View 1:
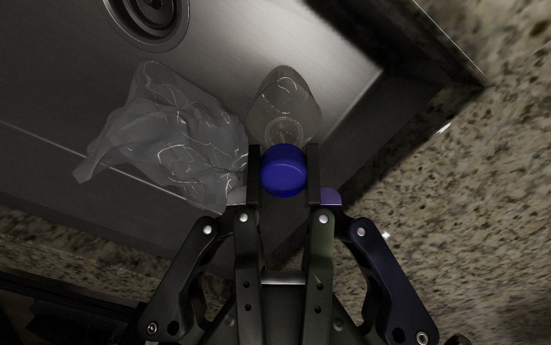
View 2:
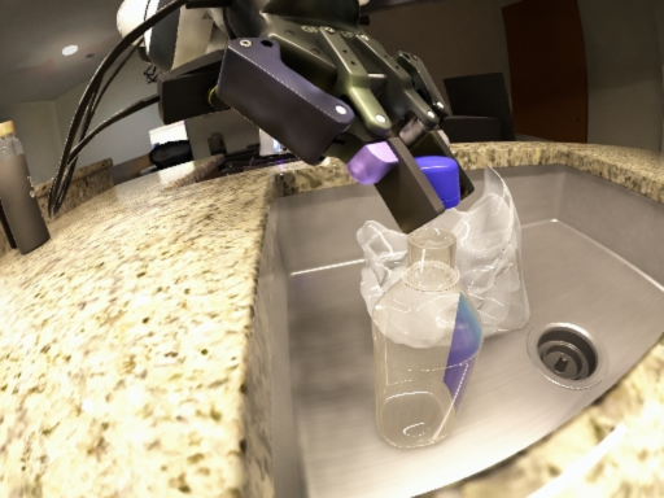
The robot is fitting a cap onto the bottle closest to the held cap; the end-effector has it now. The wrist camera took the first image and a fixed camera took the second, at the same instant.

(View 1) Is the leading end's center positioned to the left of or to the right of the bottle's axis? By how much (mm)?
0.4 mm left
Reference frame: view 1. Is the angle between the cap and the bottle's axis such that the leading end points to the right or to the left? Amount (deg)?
0 degrees
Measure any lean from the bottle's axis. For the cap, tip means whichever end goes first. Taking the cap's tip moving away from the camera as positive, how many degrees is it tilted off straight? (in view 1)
-3°
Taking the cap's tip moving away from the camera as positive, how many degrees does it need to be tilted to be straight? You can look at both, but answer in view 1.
3°
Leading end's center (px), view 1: [283, 163]
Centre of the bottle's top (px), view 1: [284, 147]
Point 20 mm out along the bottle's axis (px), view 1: [284, 161]
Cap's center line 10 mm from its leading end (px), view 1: [283, 172]
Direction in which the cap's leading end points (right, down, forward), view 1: [0.03, -0.60, 0.80]
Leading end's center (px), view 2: [428, 201]
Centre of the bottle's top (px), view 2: [431, 237]
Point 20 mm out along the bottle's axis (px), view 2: [432, 198]
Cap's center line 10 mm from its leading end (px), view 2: [427, 180]
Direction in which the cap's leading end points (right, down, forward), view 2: [0.16, 0.89, 0.42]
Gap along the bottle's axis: 18.3 mm
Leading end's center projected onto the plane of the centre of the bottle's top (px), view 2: [428, 236]
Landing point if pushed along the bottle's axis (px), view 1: [283, 150]
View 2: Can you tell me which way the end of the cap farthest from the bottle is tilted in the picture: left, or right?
Left
